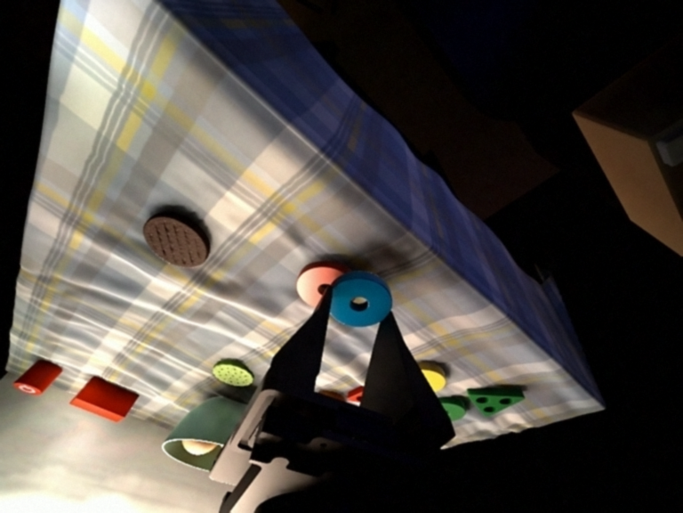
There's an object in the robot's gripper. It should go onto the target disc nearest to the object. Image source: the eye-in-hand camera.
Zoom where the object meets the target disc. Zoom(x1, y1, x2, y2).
zoom(260, 160, 470, 370)
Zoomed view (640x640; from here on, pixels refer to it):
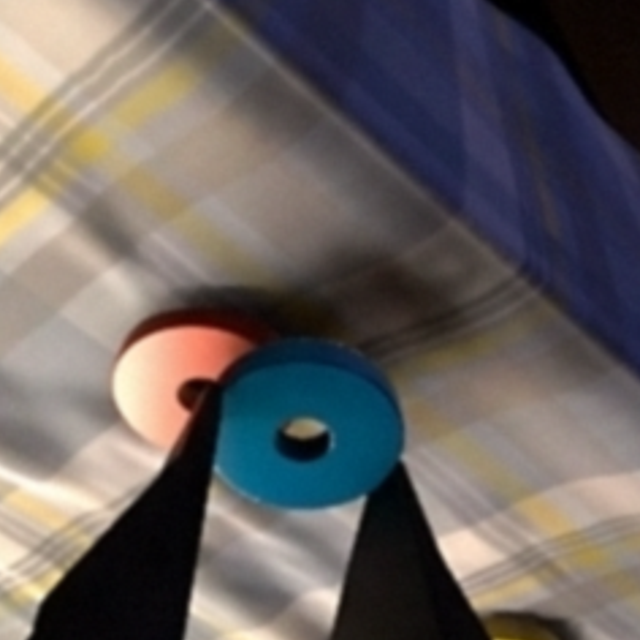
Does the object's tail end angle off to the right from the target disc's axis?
yes
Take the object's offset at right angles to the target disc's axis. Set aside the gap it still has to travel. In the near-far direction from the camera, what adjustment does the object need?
Move it farther from the camera.
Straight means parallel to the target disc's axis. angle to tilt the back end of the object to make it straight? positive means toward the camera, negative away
-5°
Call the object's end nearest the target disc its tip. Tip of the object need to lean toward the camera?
Yes
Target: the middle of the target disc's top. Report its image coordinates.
x=203, y=397
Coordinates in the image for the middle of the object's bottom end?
x=303, y=416
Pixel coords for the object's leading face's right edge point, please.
x=400, y=427
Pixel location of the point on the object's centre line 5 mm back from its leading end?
x=303, y=431
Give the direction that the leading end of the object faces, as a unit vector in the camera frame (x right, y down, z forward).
[0.06, -0.55, 0.83]
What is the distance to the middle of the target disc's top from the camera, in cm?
20.5 cm
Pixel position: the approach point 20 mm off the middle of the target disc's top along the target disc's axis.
x=190, y=461
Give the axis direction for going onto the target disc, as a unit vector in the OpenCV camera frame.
[0.10, -0.61, 0.78]
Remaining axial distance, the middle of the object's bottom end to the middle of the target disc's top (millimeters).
6.2 mm
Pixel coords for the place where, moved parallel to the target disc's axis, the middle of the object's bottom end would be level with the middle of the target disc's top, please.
x=304, y=397
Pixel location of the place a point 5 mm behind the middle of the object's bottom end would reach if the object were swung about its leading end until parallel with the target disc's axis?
x=302, y=432
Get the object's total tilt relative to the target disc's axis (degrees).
5°
